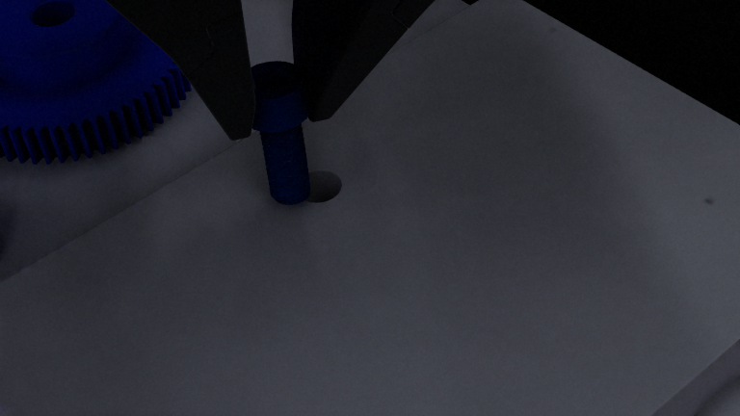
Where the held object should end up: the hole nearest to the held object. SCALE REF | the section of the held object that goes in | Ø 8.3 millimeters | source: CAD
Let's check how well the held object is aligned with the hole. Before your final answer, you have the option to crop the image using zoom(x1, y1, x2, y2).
zoom(170, 60, 380, 270)
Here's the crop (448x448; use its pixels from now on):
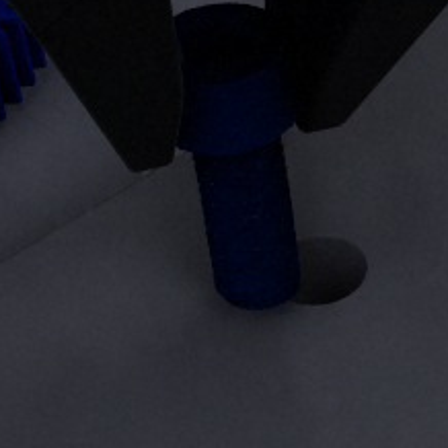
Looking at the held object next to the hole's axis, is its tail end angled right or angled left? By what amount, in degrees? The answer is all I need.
0°
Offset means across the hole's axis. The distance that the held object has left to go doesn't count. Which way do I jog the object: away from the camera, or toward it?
away
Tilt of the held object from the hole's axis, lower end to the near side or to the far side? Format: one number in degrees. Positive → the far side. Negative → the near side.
-4
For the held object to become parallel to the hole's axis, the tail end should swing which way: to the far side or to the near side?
Near side
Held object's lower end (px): [258, 283]
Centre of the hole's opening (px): [318, 268]
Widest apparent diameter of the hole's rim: 95 px
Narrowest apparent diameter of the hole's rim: 66 px
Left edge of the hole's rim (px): [270, 275]
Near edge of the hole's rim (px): [323, 301]
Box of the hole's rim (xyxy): [270, 235, 365, 302]
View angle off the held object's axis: 50°
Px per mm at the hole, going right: 10.4
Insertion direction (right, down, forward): [0.07, 0.70, 0.71]
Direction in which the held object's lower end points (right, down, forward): [0.08, 0.75, 0.66]
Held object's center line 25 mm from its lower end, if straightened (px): [225, 82]
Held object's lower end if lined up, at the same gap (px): [316, 258]
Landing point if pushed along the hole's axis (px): [260, 293]
